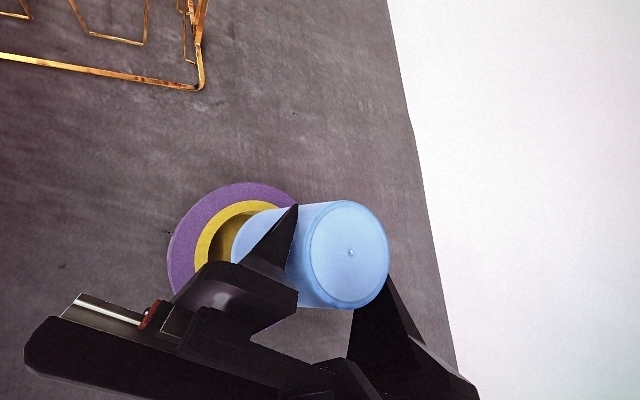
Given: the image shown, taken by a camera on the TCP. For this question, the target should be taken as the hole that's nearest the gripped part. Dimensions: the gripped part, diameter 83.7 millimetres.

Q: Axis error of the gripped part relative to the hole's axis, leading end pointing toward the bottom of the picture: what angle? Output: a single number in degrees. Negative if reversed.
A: 2
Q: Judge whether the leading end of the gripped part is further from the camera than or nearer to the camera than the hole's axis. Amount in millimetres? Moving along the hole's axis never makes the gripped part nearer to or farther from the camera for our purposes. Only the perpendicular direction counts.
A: 13 mm further
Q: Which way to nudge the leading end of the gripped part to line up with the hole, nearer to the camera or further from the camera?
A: nearer
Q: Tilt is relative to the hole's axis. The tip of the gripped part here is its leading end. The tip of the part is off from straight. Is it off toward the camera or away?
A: away
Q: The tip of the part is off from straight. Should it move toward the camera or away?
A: toward
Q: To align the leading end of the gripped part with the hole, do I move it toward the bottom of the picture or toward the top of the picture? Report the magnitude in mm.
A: 2 mm down
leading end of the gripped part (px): (279, 254)
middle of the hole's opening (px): (255, 254)
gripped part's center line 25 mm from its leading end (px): (290, 254)
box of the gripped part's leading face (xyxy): [230, 208, 319, 304]
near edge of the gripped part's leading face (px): (231, 250)
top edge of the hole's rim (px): (261, 211)
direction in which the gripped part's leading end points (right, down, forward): [-0.50, 0.20, 0.84]
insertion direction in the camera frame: [-0.55, 0.16, 0.82]
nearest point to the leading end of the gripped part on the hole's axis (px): (264, 255)
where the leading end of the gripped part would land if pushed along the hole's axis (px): (268, 253)
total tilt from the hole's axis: 4°
